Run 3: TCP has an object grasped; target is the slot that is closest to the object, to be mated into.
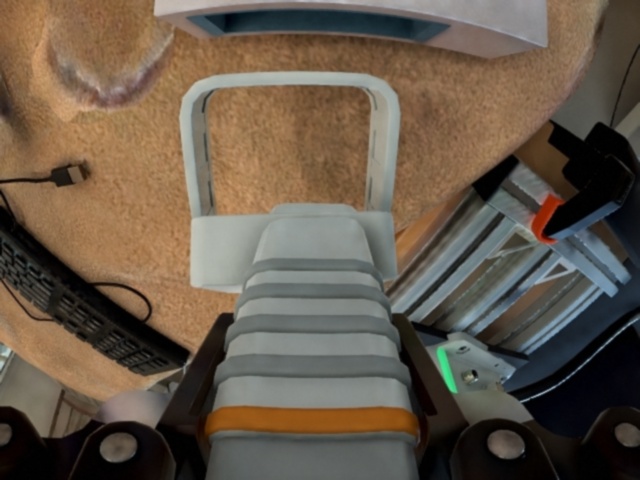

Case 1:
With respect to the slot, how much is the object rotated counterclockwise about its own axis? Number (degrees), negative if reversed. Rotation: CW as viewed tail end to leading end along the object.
-6

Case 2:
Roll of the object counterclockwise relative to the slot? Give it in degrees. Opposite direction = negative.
-6

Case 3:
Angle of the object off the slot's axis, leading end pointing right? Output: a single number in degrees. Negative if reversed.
-1

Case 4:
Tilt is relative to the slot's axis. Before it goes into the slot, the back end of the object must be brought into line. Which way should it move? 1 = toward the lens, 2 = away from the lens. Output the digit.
1

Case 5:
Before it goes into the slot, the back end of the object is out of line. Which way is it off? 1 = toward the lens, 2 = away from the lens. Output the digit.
2

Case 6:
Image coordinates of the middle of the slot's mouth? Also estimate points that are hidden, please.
(318,21)

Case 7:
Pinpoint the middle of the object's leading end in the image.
(289,72)

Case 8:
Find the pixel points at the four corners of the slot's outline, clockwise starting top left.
(203,16), (433,23), (412,38), (224,32)

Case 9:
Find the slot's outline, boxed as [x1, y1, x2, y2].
[203, 16, 433, 38]

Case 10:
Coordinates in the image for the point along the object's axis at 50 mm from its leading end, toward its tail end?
(290,199)

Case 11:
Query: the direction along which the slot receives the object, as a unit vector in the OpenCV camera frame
[0.04, -0.92, -0.39]

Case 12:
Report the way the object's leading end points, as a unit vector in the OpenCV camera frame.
[0.02, -0.88, -0.48]

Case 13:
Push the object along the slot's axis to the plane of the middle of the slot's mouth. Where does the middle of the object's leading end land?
(292,20)

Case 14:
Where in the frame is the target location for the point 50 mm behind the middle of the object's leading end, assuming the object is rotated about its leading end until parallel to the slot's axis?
(287,204)
